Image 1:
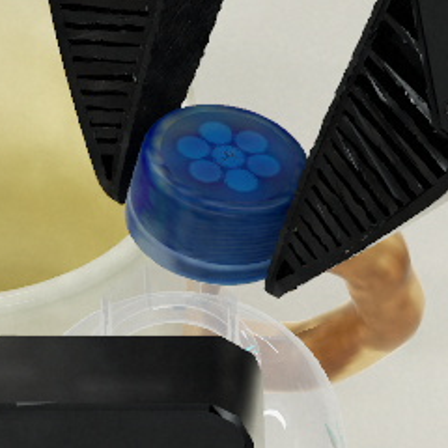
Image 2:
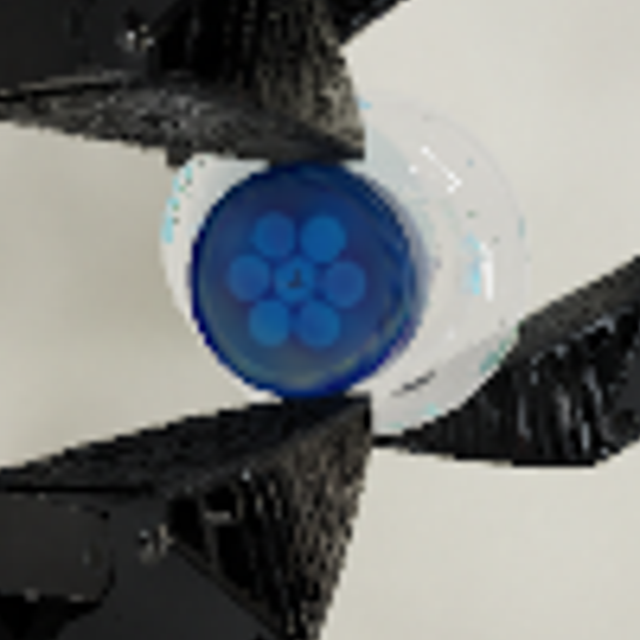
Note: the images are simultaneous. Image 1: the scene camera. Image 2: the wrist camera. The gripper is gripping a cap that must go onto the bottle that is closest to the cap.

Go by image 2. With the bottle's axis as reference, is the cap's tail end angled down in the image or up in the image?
up
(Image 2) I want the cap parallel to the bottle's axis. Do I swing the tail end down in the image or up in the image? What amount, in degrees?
down, 3.0 deg
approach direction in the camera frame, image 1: [0.02, 0.55, 0.83]
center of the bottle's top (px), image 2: (397, 274)
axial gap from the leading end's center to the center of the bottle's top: 13.0 mm
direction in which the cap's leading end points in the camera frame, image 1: [-0.20, 0.71, 0.67]
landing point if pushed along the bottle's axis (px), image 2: (309, 273)
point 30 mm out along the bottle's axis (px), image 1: (159, 218)
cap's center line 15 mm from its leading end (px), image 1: (226, 163)
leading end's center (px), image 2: (320, 278)
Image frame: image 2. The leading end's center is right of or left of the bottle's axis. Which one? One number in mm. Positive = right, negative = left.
-13.2
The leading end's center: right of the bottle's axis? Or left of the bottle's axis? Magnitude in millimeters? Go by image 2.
left, 13.2 mm
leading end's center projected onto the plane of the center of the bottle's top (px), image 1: (213, 271)
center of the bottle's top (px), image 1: (167, 319)
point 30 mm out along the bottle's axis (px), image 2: (436, 287)
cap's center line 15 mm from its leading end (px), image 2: (298, 280)
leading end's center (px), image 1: (210, 227)
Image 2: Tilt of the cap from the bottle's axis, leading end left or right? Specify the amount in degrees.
right, 17.7 deg
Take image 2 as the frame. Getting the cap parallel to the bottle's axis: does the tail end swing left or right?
right
